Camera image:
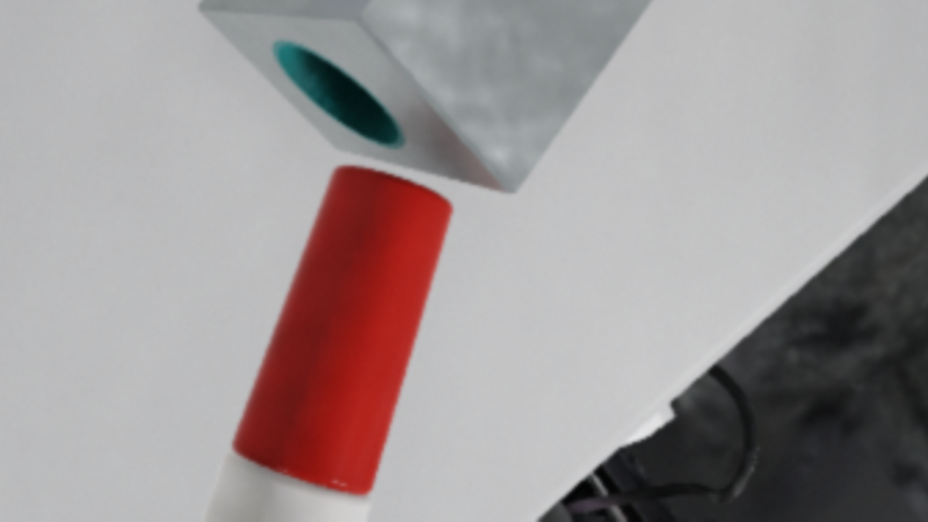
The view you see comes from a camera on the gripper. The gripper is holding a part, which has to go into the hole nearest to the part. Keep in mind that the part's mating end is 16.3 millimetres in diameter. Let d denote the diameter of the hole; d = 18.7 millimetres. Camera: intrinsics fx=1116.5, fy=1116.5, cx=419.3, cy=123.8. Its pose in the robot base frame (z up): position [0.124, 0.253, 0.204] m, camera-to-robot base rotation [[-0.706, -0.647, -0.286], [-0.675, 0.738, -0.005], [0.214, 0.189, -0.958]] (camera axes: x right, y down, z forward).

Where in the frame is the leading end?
[394, 185]
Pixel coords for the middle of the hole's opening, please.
[337, 96]
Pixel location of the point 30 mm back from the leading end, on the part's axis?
[313, 429]
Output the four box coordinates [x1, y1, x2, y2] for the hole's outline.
[277, 45, 399, 144]
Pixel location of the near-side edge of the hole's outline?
[348, 76]
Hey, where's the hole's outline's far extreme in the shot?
[328, 113]
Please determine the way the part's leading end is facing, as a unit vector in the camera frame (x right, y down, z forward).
[0.30, -0.92, 0.23]
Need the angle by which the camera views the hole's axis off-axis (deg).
74°
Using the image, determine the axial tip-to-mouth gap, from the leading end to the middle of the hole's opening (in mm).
5.3 mm
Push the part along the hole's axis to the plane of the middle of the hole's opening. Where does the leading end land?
[419, 152]
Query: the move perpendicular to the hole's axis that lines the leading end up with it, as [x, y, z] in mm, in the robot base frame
[11.1, 1.7, -5.4]
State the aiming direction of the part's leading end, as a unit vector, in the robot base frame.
[0.32, -0.89, -0.33]
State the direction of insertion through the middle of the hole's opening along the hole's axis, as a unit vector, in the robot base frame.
[0.00, -0.95, -0.31]
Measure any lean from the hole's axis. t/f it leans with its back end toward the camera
false
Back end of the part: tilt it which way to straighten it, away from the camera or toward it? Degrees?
Toward the camera, 3°
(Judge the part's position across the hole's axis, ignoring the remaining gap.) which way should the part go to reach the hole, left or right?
left
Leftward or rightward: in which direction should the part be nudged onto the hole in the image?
Leftward
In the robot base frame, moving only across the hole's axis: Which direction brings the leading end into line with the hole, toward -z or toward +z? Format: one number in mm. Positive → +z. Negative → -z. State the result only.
-5.4
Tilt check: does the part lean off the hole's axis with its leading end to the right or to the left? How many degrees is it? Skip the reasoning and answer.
left, 18°
